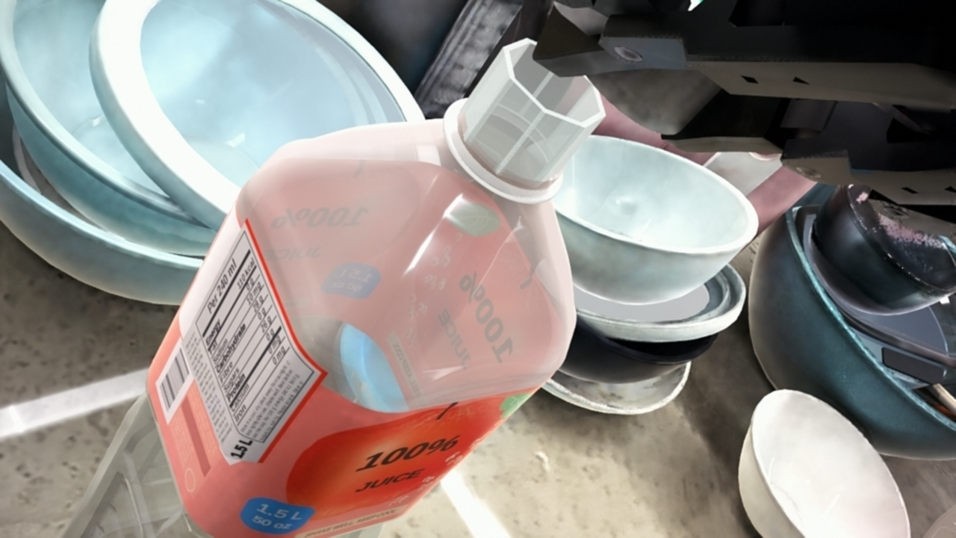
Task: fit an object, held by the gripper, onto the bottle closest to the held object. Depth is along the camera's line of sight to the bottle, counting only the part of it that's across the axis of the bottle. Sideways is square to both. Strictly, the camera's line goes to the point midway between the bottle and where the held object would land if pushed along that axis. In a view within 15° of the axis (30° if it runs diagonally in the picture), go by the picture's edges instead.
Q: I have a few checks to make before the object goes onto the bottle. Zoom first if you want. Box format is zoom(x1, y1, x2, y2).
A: zoom(420, 0, 770, 350)
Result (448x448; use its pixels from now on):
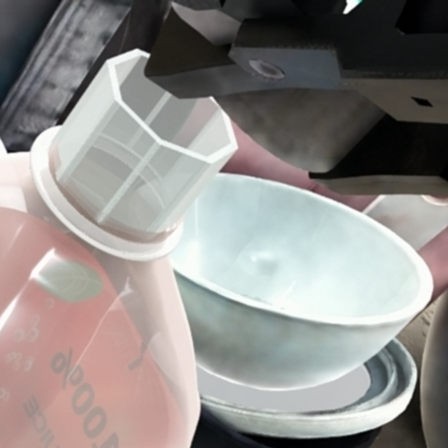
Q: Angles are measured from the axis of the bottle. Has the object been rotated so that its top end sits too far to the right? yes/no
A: yes
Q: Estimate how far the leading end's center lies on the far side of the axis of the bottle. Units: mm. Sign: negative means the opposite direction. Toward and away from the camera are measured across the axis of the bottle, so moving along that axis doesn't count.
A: 8.1
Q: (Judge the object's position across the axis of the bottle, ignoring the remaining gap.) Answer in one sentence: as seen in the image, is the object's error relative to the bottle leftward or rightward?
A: Its error is rightward.
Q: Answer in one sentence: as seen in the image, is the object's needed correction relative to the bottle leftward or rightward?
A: Its needed correction is leftward.
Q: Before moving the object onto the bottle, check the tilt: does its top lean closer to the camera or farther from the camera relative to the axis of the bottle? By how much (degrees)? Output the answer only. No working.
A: 3 degrees farther
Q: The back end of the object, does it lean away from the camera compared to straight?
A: Yes
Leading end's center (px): (265, 103)
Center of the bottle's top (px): (173, 103)
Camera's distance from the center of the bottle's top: 20.5 cm
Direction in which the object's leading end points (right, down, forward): [-0.56, 0.58, 0.59]
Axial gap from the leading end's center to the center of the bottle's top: 7.0 mm
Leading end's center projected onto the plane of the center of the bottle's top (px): (241, 131)
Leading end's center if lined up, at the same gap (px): (196, 74)
